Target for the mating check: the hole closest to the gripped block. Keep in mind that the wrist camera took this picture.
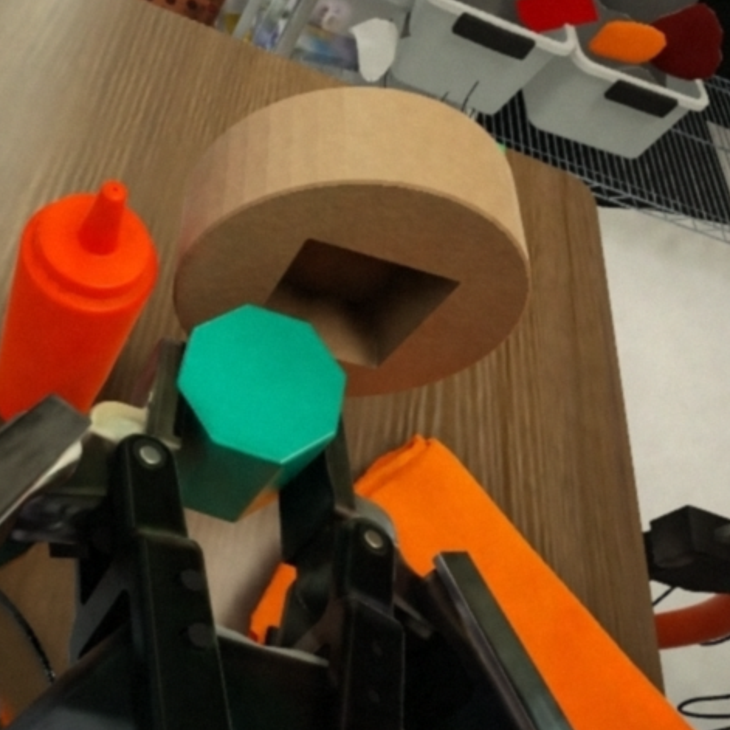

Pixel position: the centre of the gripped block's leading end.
[255, 354]
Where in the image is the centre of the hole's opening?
[345, 310]
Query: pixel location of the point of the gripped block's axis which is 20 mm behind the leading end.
[241, 422]
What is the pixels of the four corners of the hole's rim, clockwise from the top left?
[307, 237], [462, 282], [376, 369], [243, 335]
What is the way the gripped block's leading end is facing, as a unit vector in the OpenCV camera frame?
[0.19, -0.83, 0.53]
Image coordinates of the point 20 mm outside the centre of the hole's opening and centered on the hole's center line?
[347, 374]
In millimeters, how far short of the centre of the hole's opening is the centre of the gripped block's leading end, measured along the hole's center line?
15.7 mm
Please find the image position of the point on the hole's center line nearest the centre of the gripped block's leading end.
[346, 359]
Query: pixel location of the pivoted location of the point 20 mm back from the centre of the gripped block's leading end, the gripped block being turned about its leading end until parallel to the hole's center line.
[251, 423]
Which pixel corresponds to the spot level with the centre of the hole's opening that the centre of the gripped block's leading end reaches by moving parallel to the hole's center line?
[258, 306]
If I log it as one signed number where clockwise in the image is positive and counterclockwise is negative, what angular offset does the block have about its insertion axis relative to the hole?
-4°
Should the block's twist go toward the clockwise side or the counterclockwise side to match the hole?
clockwise
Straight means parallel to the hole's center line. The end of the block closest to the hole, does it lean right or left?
It leans right.
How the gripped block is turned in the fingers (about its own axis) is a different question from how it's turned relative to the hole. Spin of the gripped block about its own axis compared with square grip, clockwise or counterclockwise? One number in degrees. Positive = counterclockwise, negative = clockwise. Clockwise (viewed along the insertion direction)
+10
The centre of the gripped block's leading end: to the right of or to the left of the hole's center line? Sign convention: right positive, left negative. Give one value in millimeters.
-23.3
